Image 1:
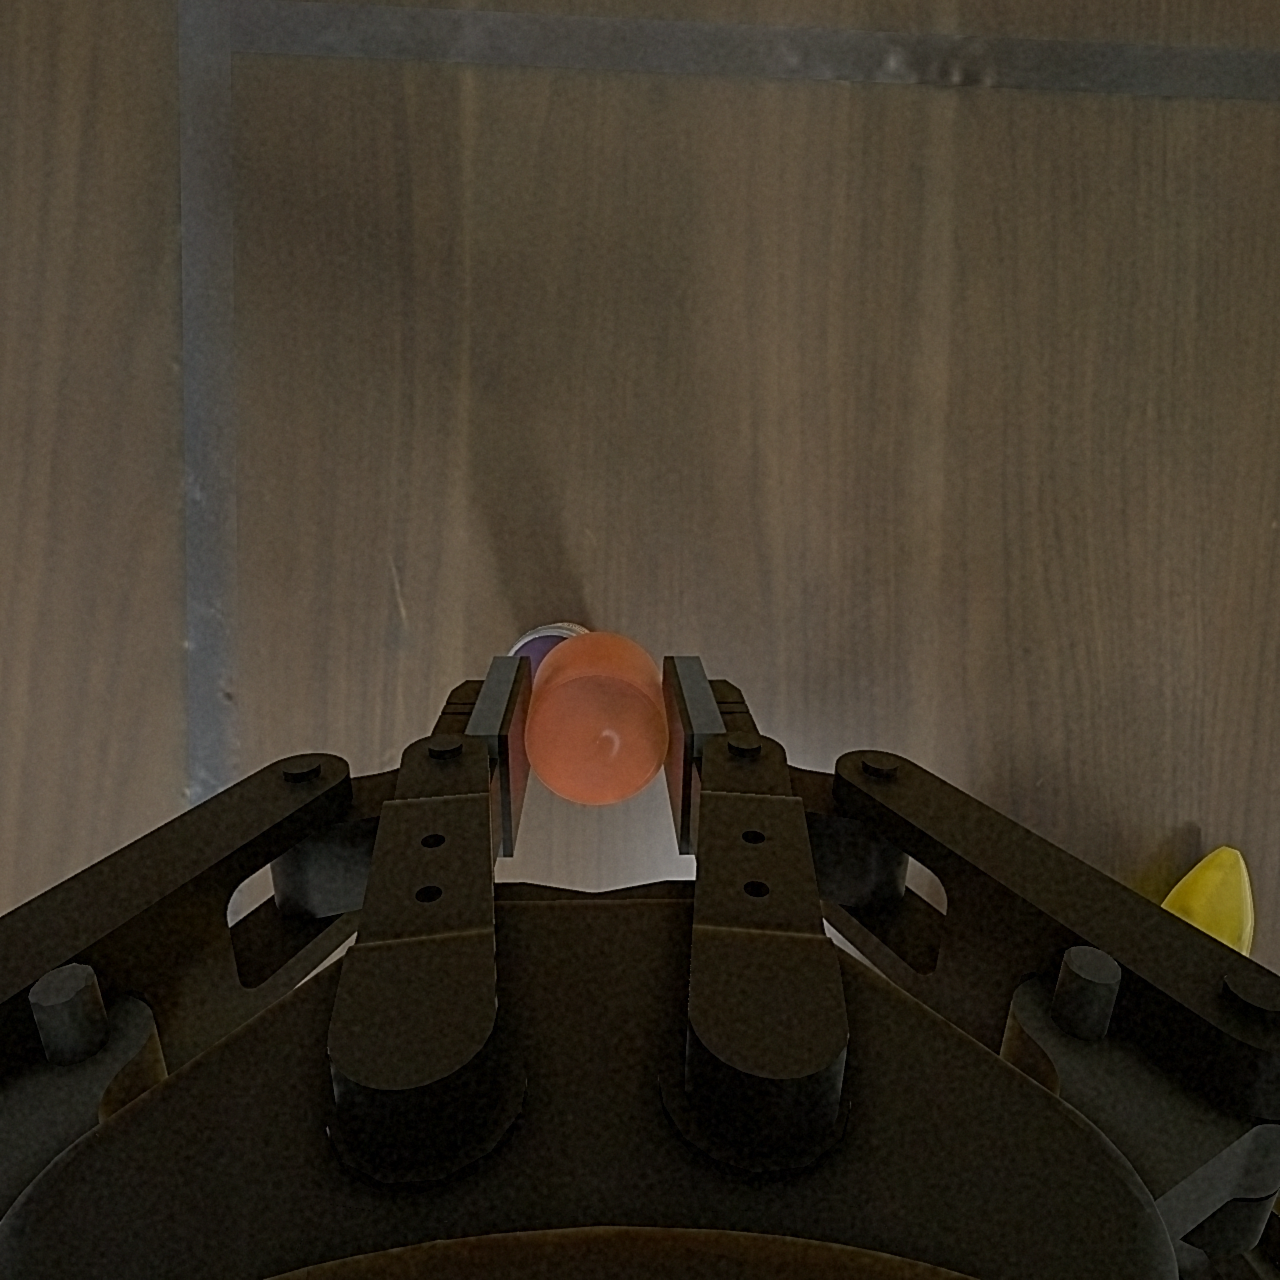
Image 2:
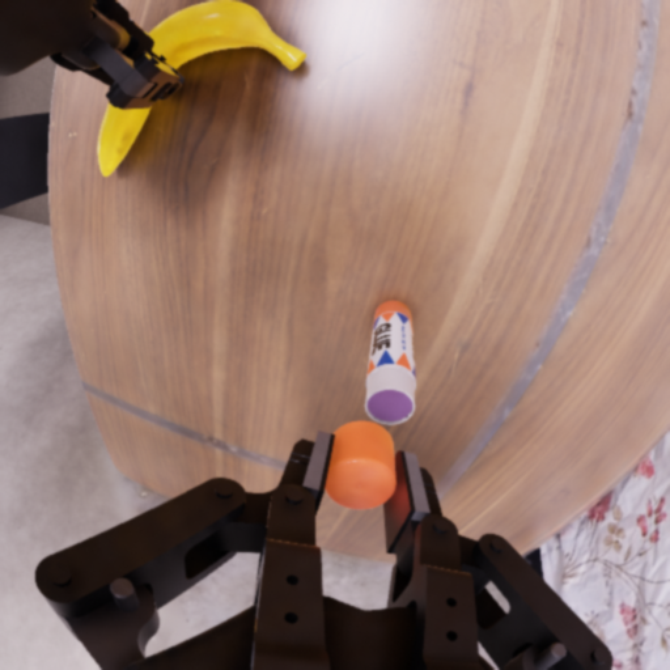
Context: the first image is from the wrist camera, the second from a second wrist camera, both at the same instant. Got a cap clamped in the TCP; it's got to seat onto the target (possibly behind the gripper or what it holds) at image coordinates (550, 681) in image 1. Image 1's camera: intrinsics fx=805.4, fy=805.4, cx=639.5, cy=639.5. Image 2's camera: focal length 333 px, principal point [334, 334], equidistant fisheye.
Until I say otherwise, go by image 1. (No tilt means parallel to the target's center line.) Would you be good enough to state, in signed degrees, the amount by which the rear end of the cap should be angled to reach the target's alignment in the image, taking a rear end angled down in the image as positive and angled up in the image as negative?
-15°
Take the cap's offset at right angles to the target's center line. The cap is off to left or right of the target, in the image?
Right
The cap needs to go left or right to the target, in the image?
Left
